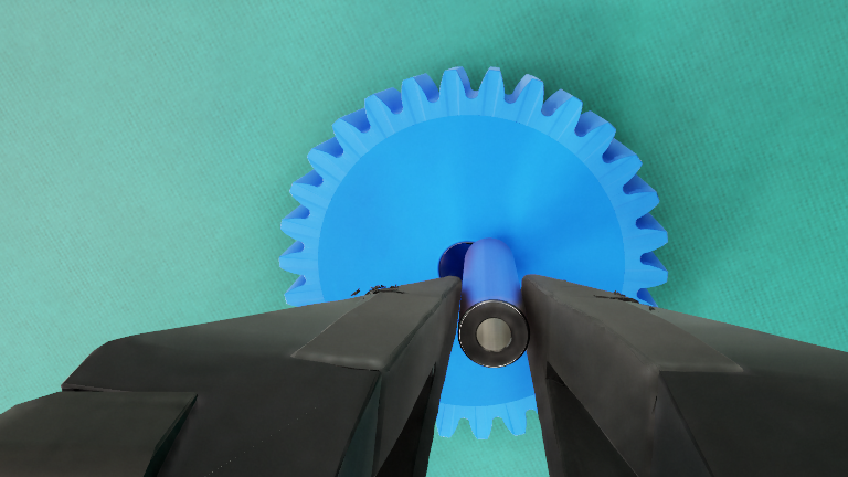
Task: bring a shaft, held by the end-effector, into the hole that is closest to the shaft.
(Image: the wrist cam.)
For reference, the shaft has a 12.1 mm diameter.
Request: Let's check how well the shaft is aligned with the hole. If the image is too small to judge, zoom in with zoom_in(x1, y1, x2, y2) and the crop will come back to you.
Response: zoom_in(400, 190, 580, 370)
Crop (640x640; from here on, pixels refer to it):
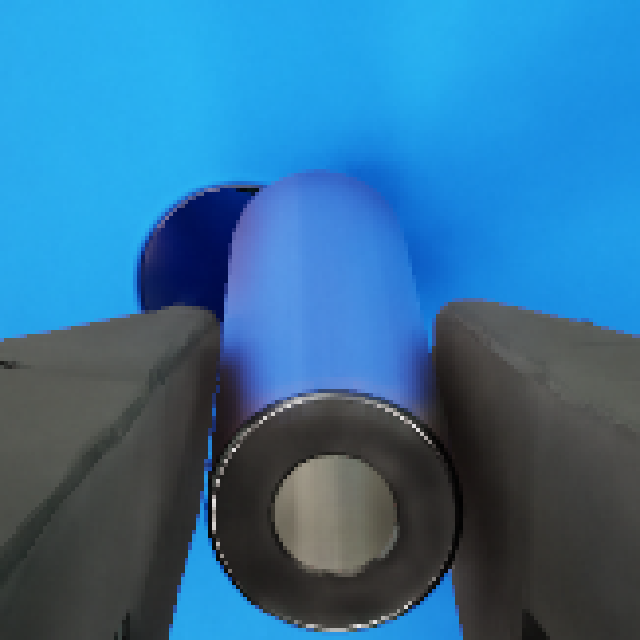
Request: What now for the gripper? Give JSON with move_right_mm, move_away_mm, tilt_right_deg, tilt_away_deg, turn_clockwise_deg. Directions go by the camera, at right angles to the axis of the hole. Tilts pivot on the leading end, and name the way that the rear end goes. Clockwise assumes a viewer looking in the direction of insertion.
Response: {"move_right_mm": -5.1, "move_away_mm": 3.2, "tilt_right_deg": -1, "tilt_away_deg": 5, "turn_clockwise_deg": 0}
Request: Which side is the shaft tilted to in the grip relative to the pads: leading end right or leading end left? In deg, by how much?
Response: 0.1 deg left
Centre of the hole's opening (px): (241, 284)
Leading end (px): (318, 254)
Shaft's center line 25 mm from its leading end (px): (324, 352)
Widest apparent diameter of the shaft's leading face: 175 px
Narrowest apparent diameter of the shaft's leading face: 169 px
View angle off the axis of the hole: 18.7 deg
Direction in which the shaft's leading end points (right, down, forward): [0.08, -0.19, 0.98]
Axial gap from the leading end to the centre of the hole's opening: 1.8 mm
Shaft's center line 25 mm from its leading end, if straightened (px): (313, 384)
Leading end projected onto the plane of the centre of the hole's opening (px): (318, 246)
